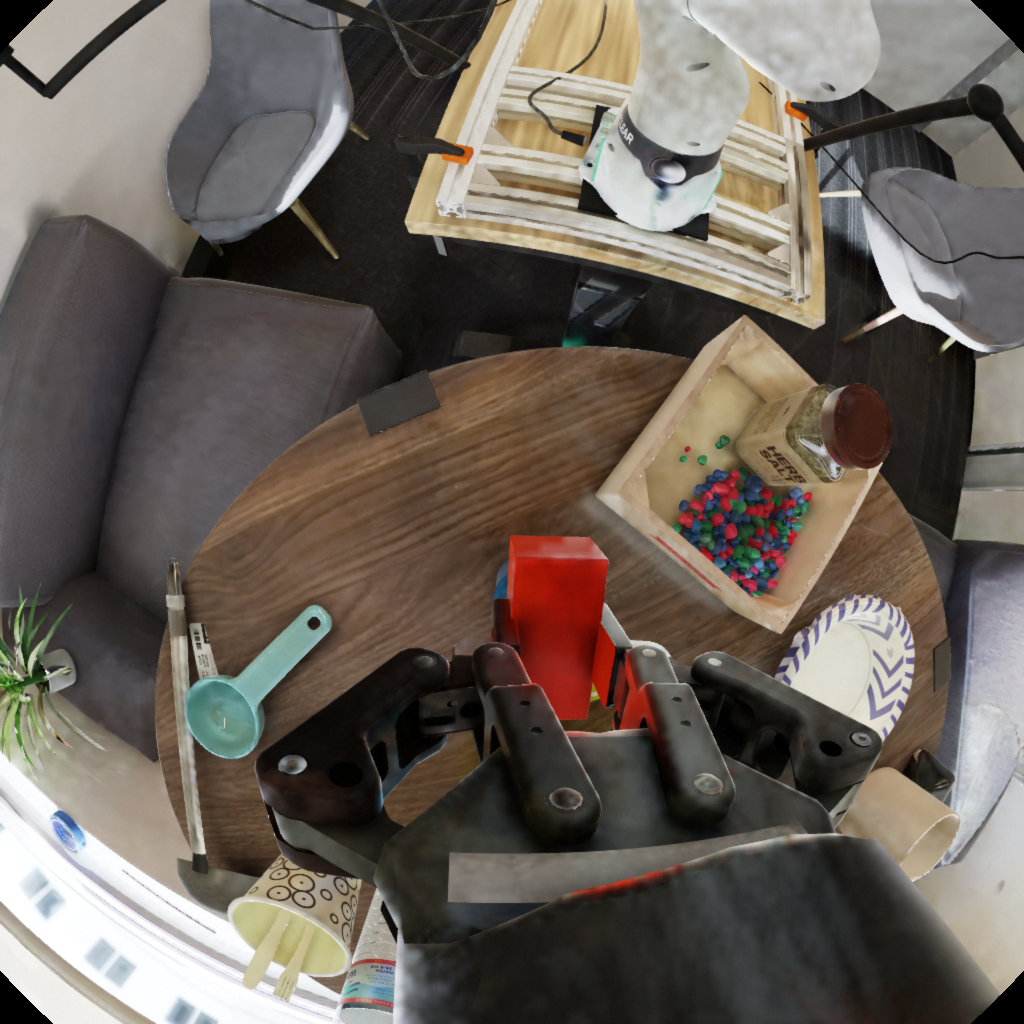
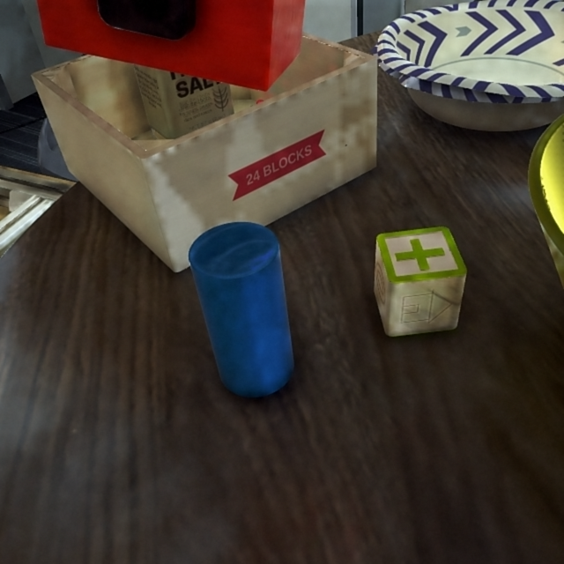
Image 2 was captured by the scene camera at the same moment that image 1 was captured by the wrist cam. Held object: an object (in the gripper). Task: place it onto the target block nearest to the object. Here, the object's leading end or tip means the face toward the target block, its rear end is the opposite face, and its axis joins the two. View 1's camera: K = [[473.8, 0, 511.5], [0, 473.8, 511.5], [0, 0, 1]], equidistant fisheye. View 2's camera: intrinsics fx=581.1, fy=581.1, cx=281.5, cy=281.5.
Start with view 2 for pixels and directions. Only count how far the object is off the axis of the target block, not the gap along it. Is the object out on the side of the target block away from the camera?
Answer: Yes
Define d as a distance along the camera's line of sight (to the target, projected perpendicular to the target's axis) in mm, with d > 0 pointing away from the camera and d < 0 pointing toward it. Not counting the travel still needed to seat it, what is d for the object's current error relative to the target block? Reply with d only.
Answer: 10
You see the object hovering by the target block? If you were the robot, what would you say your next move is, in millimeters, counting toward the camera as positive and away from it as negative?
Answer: +10 mm
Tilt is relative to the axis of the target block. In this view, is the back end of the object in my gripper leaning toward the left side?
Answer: No
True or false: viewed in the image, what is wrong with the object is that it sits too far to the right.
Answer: False
